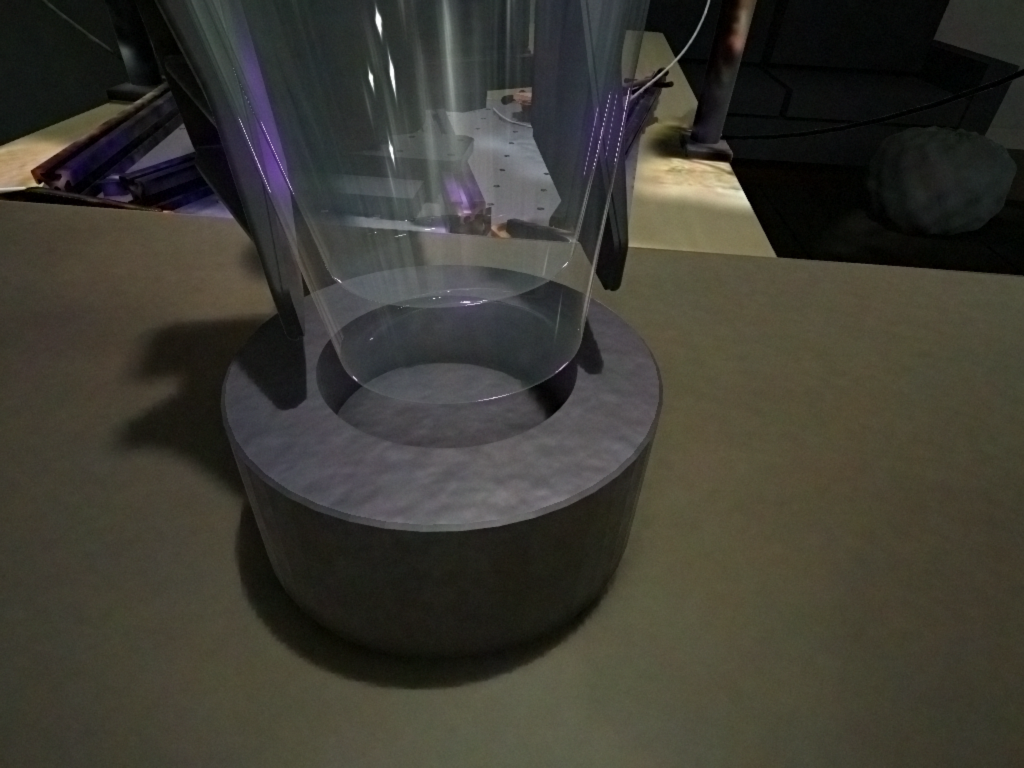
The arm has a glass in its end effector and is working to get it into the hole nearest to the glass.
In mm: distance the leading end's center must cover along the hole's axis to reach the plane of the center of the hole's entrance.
7 mm

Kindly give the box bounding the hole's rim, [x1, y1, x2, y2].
[316, 295, 577, 448]

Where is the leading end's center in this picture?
[462, 341]

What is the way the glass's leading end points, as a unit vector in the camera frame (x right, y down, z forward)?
[0.05, 0.85, 0.52]

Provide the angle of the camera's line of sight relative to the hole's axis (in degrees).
55

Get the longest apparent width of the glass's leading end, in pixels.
240

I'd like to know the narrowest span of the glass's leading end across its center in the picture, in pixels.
112

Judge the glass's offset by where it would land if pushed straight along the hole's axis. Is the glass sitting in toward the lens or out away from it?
in

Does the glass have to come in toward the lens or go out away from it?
out

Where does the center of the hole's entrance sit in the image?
[449, 358]

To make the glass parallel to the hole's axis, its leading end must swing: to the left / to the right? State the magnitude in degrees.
5° left

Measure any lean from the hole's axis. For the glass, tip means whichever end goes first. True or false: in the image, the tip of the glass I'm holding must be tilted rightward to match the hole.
False

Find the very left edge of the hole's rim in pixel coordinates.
[317, 360]

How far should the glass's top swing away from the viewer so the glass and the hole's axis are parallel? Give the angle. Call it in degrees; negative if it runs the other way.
-6

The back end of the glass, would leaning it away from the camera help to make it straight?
No

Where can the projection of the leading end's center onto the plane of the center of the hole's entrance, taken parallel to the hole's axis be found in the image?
[462, 369]

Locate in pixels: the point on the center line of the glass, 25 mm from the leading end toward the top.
[450, 223]
